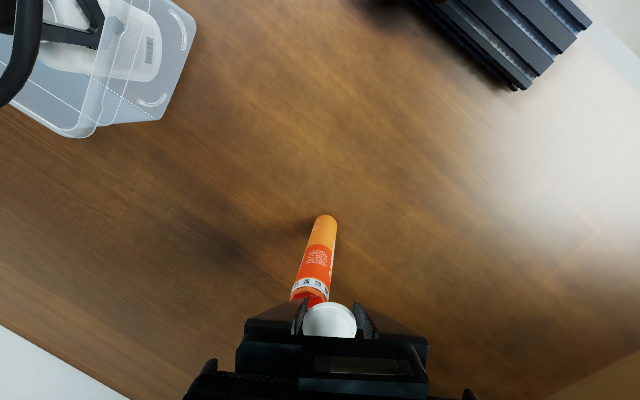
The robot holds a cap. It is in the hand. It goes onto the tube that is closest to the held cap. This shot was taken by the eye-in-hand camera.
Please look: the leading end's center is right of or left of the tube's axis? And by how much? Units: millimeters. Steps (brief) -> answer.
Leading end at [329, 323], tube at [307, 306]
Gap along the axis ≈ 11.5 mm
Pushed straight on, it lands at [330, 310]
Its miss has a component of 23.5 px right
Scale that way ≈ 1.45 px/mm
Offset = 23.5 / 1.45 = 16.2 mm
=> right, 16.2 mm

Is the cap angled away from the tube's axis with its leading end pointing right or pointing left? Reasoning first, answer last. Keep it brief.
Leading end at [329, 323]
10 mm back along its center line: [329, 336]
If it were straight, that would be at [327, 336]
The difference has a component of 1.2 px right
At about 1.65 px/mm, that's 1.2 / 1.65 = 0.7 mm
Its rear end leans asin(0.7 / 10) = 4° that way, so its leading end points left
=> left

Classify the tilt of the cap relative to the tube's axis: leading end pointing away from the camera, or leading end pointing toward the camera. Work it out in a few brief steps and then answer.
Leading end at [329, 323]
10 mm back along its center line: [329, 336]
If it were straight, that would be at [327, 336]
The difference has a component of 0.6 px toward the camera
At about 1.24 px/mm, that's 0.6 / 1.24 = 0.5 mm
Its rear end leans asin(0.5 / 10) = 3° that way, so its leading end points away from the camera
=> away

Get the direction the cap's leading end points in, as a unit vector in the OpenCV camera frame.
[0.04, -0.29, 0.96]

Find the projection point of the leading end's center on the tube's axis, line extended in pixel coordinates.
[304, 319]
